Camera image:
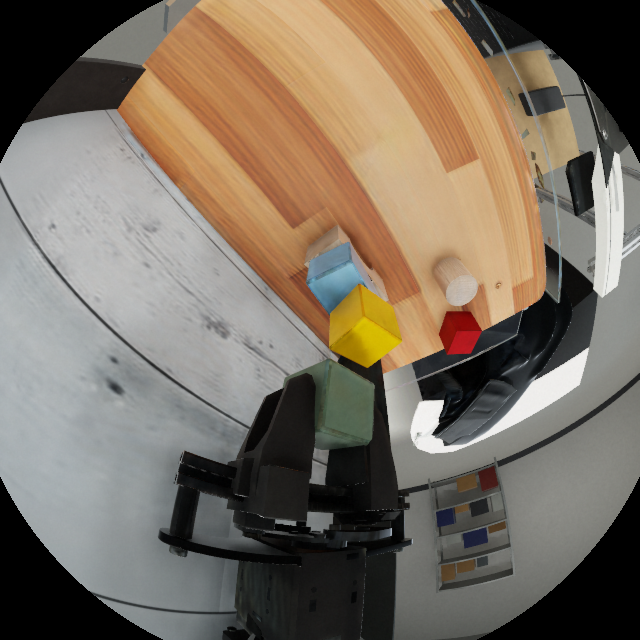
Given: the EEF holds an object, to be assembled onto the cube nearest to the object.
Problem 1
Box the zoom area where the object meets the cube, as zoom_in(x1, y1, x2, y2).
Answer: zoom_in(200, 250, 420, 470)
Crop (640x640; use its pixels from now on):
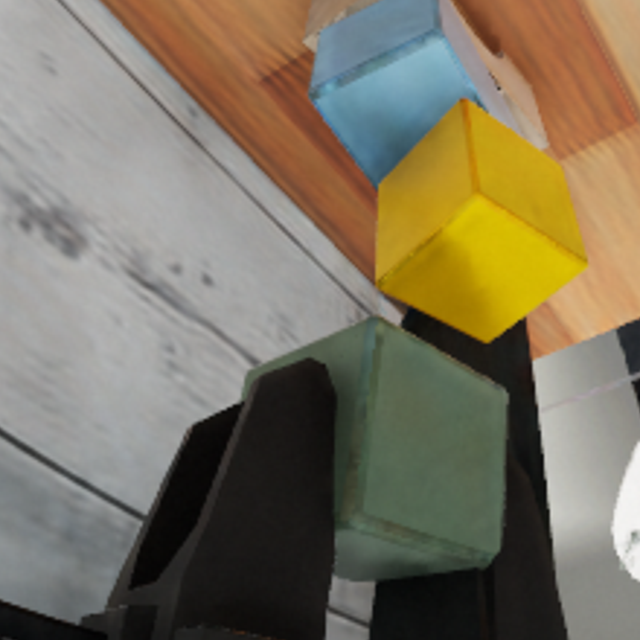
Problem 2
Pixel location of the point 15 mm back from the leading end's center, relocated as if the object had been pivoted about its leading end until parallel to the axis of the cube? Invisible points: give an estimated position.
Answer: (372, 463)
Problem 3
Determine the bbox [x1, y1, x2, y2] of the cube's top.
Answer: [371, 192, 593, 348]
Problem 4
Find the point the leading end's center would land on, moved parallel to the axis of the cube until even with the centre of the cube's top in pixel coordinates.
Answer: (377, 274)
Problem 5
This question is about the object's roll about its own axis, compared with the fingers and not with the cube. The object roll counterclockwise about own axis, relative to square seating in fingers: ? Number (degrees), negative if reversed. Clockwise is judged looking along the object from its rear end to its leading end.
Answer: -6
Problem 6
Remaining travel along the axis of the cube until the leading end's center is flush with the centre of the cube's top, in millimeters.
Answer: 22.3 mm
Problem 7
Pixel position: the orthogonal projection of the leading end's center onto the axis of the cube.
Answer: (494, 382)
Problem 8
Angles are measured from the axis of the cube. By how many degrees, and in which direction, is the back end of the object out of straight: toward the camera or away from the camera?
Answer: 9°, away from the camera
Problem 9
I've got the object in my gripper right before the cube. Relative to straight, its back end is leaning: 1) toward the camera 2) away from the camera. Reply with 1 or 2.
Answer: 2
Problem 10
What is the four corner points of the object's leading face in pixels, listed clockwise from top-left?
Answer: (243, 366), (377, 306), (511, 386), (373, 429)
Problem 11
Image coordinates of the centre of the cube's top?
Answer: (483, 279)
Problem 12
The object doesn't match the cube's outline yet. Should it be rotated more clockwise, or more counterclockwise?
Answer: It should be rotated more counterclockwise.
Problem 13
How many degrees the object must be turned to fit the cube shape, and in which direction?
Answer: 9° counterclockwise
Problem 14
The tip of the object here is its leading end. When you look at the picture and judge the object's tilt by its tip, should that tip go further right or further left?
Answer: The tip should go further left.
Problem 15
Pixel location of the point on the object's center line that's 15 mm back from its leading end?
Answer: (364, 469)
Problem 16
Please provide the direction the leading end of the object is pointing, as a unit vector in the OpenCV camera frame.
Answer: [0.12, -0.76, 0.64]
